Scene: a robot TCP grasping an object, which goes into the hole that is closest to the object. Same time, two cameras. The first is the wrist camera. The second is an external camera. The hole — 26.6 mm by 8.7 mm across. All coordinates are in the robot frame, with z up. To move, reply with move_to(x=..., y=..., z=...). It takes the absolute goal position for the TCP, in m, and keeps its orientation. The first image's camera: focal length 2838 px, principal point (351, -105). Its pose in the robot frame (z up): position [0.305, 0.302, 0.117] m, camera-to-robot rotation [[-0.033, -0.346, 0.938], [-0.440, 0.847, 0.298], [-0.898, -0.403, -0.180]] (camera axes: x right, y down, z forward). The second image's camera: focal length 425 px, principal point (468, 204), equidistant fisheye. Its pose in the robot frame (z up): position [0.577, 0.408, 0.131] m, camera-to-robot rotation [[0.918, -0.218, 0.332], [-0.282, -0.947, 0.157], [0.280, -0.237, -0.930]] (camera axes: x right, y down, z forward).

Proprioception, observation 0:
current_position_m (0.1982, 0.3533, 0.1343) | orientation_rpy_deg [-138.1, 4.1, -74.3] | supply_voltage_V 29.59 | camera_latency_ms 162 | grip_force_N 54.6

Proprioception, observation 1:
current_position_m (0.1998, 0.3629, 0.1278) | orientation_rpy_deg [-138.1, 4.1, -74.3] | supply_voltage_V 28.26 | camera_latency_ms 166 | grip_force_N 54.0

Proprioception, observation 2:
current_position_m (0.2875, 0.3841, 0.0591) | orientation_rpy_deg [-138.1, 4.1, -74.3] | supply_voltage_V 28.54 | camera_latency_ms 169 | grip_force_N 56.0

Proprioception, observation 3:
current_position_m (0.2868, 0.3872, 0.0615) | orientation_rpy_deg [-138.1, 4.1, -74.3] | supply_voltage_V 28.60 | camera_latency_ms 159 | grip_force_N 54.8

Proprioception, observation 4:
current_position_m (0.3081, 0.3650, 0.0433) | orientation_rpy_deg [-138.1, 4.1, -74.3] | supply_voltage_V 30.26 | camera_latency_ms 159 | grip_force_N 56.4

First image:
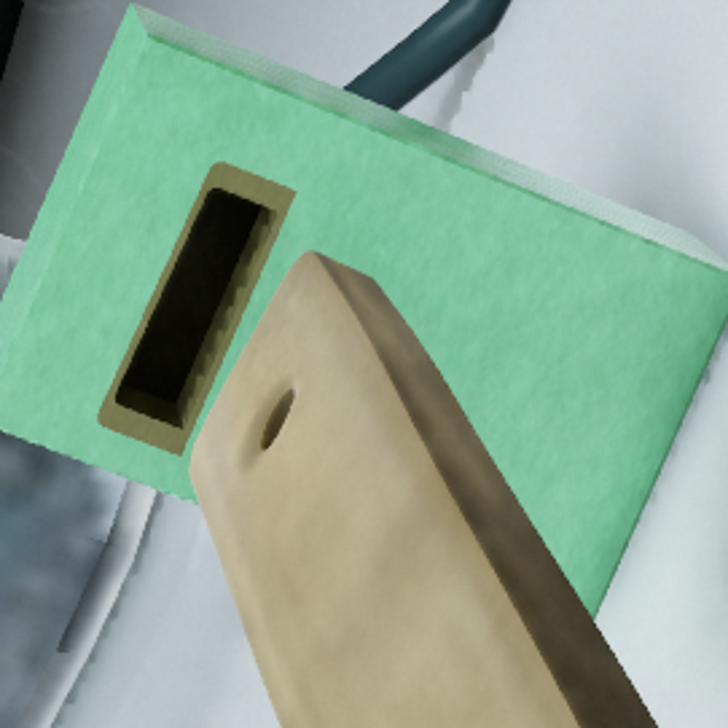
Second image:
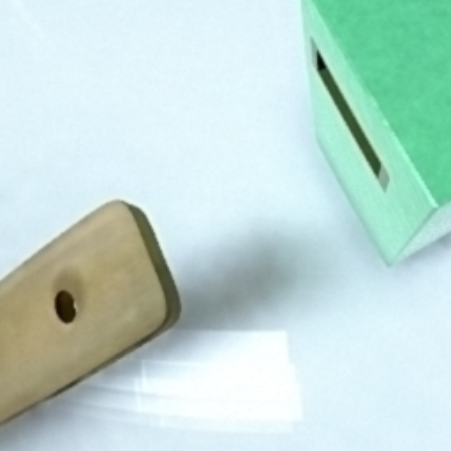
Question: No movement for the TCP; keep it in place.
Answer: move_to(x=0.3081, y=0.3650, z=0.0433)
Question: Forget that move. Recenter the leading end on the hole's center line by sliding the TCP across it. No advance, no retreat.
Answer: move_to(x=0.3064, y=0.3710, z=0.0439)
